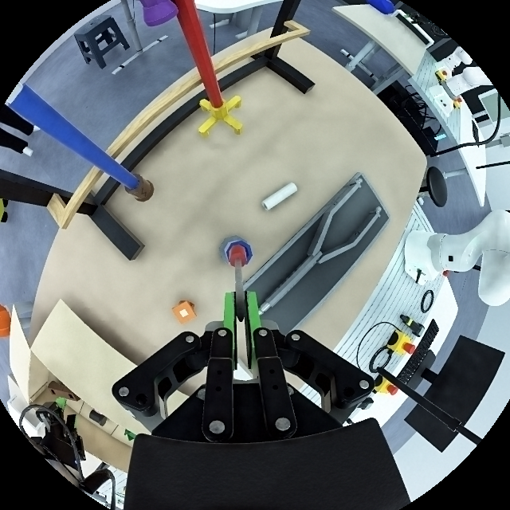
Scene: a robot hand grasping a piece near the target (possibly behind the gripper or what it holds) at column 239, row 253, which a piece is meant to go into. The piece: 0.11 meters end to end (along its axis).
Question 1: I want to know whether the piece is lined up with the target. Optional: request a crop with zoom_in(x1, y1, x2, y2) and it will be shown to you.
zoom_in(200, 190, 300, 290)
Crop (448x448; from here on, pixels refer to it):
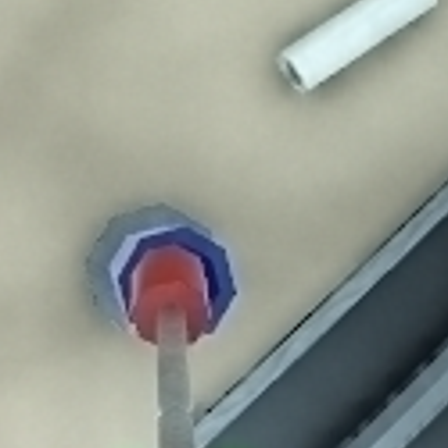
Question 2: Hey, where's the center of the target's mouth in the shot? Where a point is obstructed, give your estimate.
(177, 285)
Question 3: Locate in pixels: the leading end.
(169, 277)
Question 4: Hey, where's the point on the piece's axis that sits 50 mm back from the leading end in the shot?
(173, 381)
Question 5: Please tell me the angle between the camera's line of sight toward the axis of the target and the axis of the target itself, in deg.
7 degrees
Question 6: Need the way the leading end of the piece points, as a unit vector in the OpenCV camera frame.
[-0.09, -0.46, 0.88]
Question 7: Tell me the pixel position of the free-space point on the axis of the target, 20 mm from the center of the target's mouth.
(185, 290)
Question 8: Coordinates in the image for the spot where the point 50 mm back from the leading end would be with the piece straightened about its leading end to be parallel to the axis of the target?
(192, 289)
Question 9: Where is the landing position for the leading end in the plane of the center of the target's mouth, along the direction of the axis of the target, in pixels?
(167, 276)
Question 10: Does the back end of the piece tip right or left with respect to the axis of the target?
Left
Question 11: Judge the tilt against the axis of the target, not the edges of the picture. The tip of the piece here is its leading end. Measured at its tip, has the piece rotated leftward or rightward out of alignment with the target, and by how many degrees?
Rightward, 4°
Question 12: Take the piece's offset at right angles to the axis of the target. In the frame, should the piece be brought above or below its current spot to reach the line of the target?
Below
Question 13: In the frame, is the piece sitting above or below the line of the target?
Above
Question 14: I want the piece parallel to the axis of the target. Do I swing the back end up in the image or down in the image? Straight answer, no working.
Up
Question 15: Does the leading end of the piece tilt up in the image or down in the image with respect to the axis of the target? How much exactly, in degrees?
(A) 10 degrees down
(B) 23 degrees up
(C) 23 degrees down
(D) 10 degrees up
B
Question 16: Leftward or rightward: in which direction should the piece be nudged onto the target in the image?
Rightward
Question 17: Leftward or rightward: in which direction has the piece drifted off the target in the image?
Leftward
